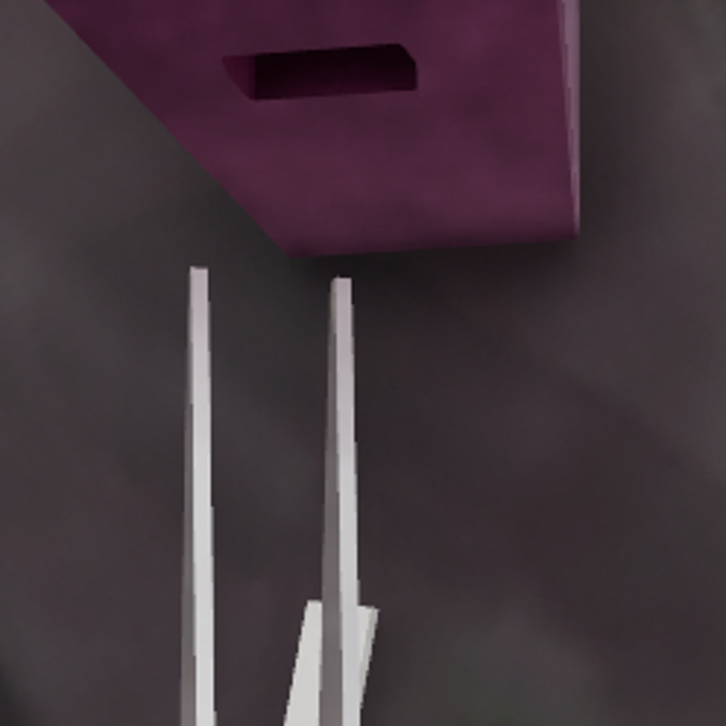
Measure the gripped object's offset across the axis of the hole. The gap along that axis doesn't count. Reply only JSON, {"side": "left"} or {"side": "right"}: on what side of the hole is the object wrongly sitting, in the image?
{"side": "left"}
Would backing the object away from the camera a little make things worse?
Yes
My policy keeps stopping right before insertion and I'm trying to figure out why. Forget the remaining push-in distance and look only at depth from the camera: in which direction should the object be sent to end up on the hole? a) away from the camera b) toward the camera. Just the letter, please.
b
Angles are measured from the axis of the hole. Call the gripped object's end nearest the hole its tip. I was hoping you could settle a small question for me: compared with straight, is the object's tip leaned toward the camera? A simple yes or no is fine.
No
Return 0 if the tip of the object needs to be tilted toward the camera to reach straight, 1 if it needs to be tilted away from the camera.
0
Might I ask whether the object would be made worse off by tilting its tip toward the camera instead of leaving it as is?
No
